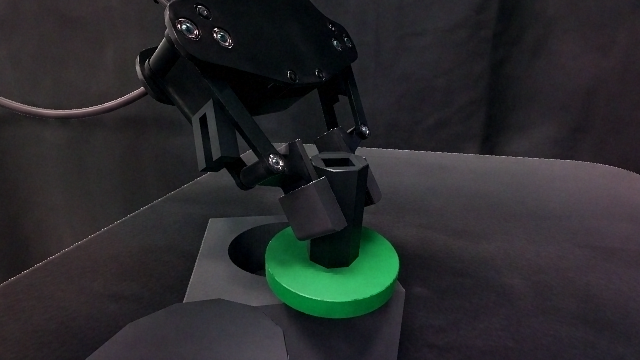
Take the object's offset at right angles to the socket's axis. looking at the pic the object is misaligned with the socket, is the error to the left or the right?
to the right
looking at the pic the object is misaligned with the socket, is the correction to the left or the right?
to the left
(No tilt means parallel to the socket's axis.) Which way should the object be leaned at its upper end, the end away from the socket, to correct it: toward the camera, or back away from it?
Back away from it
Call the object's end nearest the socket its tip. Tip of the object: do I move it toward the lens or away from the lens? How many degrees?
Toward the lens, 6°
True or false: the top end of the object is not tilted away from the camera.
True
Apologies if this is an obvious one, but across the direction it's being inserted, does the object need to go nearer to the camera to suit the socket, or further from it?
further
